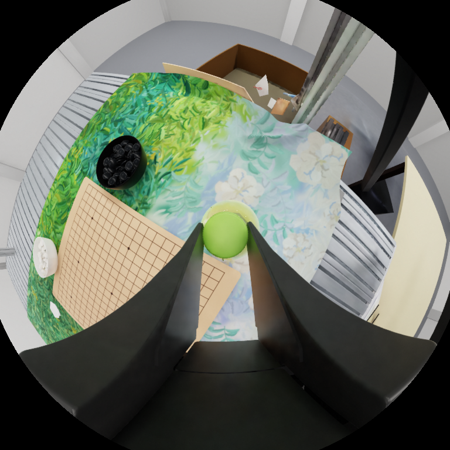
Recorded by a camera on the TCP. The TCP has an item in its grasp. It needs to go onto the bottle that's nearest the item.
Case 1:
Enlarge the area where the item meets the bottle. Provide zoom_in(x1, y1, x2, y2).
zoom_in(180, 190, 280, 290)
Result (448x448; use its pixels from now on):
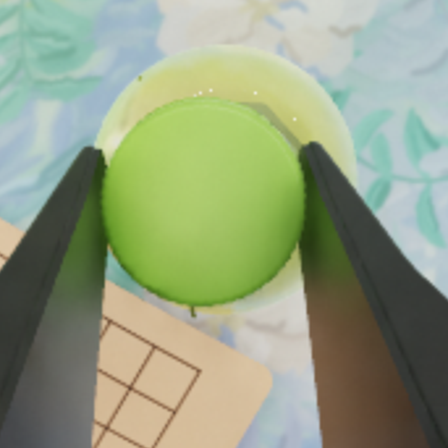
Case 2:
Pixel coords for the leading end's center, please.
(203, 196)
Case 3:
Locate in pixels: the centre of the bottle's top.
(232, 174)
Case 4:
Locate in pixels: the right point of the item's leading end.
(302, 196)
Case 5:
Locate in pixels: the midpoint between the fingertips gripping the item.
(194, 157)
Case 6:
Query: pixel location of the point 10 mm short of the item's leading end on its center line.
(203, 201)
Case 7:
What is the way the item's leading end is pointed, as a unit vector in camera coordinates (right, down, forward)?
[-0.01, -0.02, 1.00]
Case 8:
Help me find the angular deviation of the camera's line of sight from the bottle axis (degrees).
3°
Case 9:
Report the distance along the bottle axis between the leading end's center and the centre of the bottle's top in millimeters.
Hard to tell when looking along the axis: about 0 to 10 mm. A look from the side would settle it.
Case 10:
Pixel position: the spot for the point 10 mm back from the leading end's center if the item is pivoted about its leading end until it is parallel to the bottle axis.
(203, 196)
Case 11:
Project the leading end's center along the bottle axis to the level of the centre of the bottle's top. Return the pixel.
(203, 196)
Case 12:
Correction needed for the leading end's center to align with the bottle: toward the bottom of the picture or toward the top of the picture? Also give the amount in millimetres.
Up, 3.7 mm
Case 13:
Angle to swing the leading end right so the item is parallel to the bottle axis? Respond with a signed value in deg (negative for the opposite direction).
0
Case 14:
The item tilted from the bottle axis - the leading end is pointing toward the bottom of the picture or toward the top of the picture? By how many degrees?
Up, 4°
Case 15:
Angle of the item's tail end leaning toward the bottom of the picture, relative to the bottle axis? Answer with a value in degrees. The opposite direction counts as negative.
4
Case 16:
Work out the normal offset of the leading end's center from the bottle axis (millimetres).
6.2 mm
